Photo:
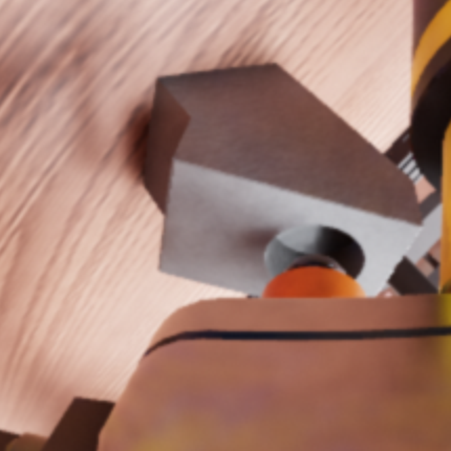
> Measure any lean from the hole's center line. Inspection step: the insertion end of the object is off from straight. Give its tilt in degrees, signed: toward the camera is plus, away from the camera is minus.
-6°

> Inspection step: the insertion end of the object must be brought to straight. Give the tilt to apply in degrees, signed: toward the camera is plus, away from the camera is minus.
6°
